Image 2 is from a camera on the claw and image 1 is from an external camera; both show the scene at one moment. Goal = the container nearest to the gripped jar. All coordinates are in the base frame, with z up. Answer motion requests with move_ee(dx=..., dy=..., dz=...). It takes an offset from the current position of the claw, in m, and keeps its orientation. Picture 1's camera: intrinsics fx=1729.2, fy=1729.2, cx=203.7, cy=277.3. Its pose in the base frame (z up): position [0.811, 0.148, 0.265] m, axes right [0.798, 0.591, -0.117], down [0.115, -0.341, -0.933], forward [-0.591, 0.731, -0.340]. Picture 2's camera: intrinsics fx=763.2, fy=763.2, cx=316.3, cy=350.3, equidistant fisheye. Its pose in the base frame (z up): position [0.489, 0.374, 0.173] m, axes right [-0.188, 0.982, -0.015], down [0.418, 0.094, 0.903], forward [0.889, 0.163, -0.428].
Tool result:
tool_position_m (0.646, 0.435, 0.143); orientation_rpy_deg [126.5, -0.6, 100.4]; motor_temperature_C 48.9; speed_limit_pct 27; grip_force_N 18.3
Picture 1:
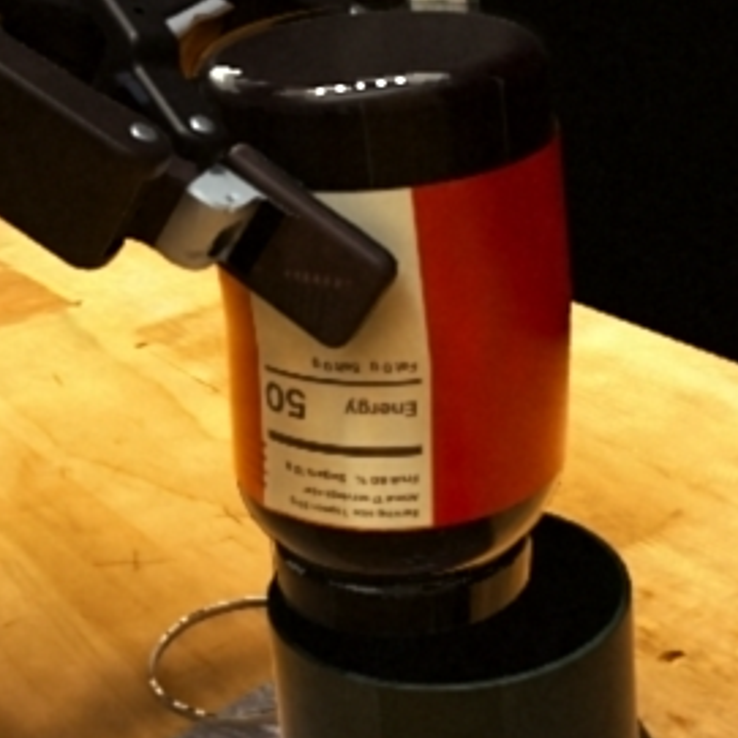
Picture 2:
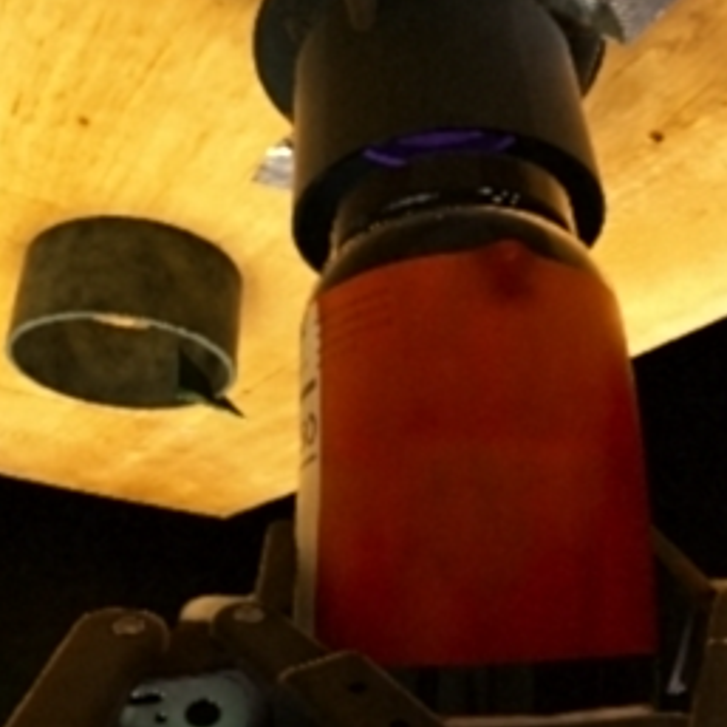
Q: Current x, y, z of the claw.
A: (0.646, 0.435, 0.143)
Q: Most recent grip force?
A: 18.3 N
